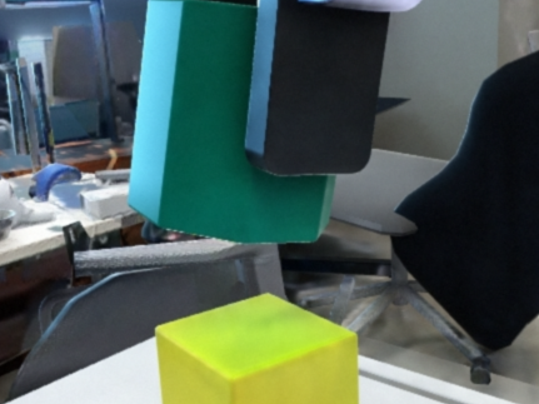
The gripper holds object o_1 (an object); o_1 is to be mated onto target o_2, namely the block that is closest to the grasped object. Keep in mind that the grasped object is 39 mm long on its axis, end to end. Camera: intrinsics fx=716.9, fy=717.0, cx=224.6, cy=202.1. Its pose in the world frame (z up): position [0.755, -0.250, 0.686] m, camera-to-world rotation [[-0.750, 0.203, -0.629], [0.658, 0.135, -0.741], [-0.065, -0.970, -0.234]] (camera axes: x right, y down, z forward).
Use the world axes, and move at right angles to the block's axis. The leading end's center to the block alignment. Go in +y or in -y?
+y

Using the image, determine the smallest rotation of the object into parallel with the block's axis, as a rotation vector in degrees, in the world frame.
[6, 9, 0]

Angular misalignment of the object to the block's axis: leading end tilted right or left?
left

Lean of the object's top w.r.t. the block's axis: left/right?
right

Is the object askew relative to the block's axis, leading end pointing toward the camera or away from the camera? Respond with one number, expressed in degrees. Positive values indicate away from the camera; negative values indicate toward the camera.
-1

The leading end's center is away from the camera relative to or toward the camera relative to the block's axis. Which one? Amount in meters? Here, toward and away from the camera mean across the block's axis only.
away, 0.0056 m

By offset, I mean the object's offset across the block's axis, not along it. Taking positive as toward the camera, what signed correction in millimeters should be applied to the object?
+5.6 mm

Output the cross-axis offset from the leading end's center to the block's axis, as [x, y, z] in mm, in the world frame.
[1.4, 6.2, 0.0]

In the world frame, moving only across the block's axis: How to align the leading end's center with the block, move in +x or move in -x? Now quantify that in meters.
+x, 0.0014 m

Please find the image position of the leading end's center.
[230, 216]

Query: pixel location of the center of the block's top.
[252, 328]

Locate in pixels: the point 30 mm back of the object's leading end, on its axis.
[251, 63]

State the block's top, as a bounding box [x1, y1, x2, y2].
[151, 290, 360, 379]

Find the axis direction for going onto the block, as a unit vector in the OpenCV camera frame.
[0.07, 0.97, 0.23]

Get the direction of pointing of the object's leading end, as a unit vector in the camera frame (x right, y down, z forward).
[-0.13, 0.97, 0.21]

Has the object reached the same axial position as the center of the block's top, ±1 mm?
no

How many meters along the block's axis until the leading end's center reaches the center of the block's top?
0.0217 m

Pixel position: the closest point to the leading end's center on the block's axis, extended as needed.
[246, 223]

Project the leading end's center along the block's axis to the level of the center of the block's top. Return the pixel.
[237, 318]

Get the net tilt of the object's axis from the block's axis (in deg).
11 degrees
